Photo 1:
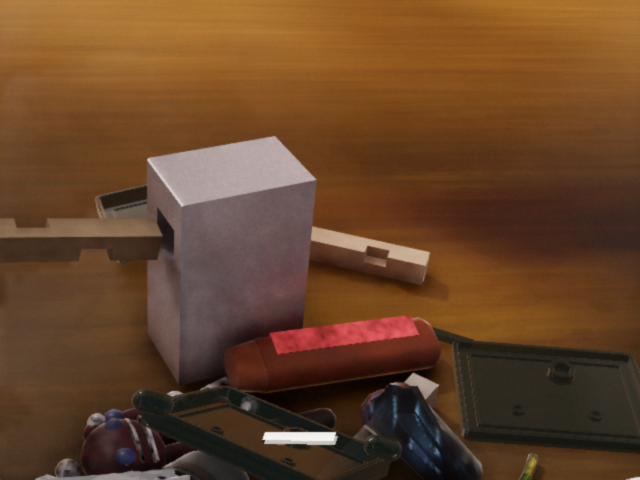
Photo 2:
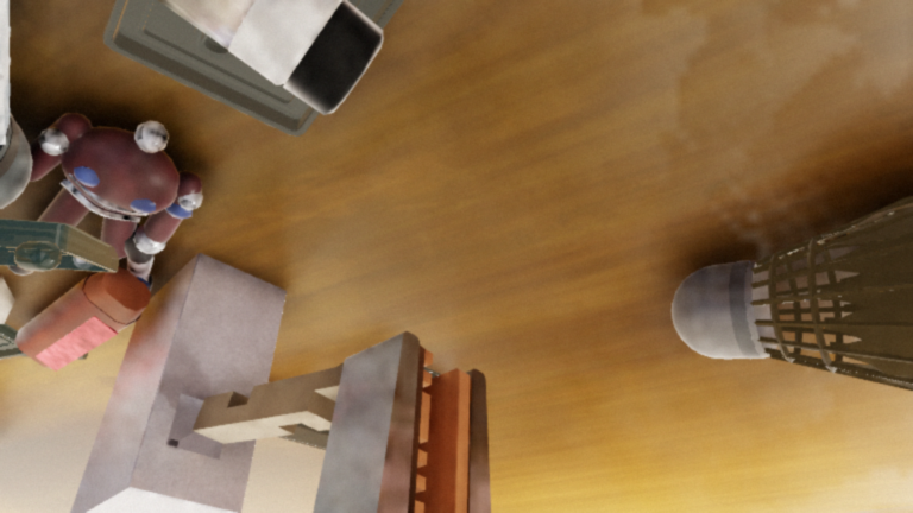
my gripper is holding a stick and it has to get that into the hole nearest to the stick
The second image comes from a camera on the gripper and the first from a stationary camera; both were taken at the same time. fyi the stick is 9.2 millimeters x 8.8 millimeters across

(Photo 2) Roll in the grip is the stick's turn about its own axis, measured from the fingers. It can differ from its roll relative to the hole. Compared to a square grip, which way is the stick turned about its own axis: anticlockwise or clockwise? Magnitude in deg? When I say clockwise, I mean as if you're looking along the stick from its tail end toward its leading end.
Clockwise, 3°

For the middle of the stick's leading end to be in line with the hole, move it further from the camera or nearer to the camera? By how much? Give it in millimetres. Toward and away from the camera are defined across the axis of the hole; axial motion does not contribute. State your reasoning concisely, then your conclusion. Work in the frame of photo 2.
Photo 2: leading end at (214, 420), hole at (200, 426)
Photo 1: leading end at (155, 239), hole at (165, 237)
Let g be the gap along the axis, d the offset away from photo 2's camera, and s the offset downward in photo 2
s ≈ 0.6 mm
In photo 2 it looks 3.6 mm out along the axis: 0.48 g + 0.88 d = 3.6
In photo 1 it looks 2.9 mm out along the axis: 0.95 g + 0.29 d + 0.06 s = 2.9
Solving: g = 2.1 mm, d = 2.9 mm
So: Nearer, 2.9 mm

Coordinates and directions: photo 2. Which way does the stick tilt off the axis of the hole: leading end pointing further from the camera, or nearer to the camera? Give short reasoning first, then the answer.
Leading end at (214, 420)
50 mm back along its center line: (329, 399)
If it were straight, that would be at (322, 355)
The difference has a component of 14.1 px nearer to the camera
At about 3.87 px/mm, that's 14.1 / 3.87 = 3.6 mm
Its tail end leans asin(3.6 / 50) = 4° that way, so its leading end points further from the camera
So: Further

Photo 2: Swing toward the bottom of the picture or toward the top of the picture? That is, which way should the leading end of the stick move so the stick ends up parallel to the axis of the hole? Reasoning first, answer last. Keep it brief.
Leading end at (214, 420)
50 mm back along its center line: (329, 399)
If it were straight, that would be at (322, 355)
The difference has a component of 41.5 px toward the bottom of the picture
At about 4.77 px/mm, that's 41.5 / 4.77 = 8.7 mm
Its tail end leans asin(8.7 / 50) = 10° that way, so its leading end points toward the top of the picture
So: Down
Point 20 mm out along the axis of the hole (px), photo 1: (101, 250)
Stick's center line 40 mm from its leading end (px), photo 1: (21, 240)
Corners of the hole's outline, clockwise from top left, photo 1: (157, 206), (174, 230), (173, 268), (157, 243)
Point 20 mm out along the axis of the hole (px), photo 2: (237, 403)
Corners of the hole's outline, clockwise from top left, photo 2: (180, 393), (230, 409), (219, 459), (166, 444)
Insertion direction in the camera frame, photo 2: [-0.67, 0.42, 0.61]
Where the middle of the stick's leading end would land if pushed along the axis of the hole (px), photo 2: (210, 422)
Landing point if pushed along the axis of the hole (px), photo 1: (162, 237)

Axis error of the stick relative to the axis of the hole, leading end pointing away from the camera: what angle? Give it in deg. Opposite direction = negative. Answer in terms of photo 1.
2

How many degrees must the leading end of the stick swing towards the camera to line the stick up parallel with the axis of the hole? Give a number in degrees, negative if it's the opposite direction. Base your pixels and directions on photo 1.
2
